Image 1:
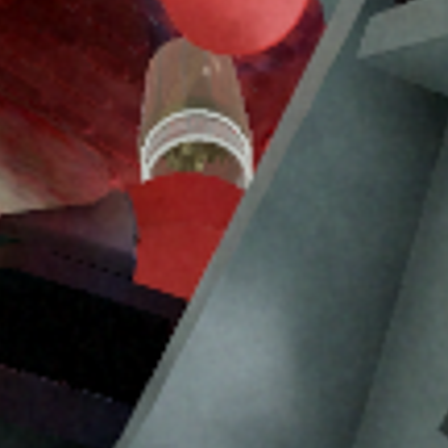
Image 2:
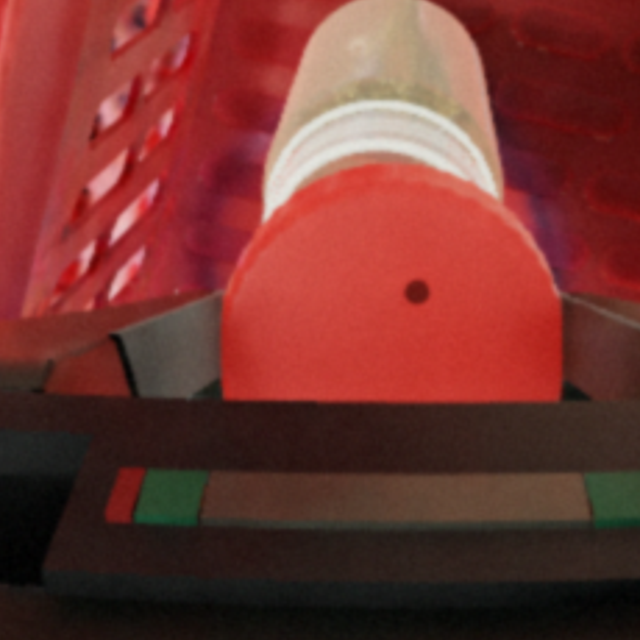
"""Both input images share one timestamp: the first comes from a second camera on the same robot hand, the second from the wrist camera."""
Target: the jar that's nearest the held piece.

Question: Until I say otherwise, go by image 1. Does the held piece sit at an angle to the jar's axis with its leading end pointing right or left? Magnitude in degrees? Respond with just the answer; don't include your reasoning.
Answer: Right, 6.2 deg
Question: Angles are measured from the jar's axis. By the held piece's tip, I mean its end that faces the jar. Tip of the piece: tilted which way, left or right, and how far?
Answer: 6.2° to the right
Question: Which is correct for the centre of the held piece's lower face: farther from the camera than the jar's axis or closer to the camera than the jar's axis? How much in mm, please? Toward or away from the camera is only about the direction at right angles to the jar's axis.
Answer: Closer, 0.8 mm
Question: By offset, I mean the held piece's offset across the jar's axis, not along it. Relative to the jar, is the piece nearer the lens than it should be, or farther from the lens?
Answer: Nearer
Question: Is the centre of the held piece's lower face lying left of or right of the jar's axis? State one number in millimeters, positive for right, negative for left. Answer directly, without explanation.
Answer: -2.4
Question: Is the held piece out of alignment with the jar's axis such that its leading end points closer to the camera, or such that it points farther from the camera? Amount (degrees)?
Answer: Closer, 11.3 deg
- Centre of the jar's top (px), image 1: (197, 185)
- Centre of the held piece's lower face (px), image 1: (191, 232)
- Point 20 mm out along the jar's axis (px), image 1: (199, 220)
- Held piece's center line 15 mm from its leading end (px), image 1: (186, 275)
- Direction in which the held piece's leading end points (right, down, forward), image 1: [0.10, -0.59, 0.80]
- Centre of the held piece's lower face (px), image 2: (392, 326)
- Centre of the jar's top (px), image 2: (378, 250)
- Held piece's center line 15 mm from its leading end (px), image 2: (391, 354)
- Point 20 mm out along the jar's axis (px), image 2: (373, 307)
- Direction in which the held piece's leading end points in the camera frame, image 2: [0.04, -0.05, 1.00]
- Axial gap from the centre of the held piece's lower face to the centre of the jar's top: 26.7 mm
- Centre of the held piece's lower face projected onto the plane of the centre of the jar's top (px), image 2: (395, 249)
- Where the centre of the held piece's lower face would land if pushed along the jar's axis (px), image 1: (189, 183)
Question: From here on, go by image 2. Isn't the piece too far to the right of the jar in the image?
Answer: Yes
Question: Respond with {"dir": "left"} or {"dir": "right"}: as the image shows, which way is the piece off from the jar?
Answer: {"dir": "right"}
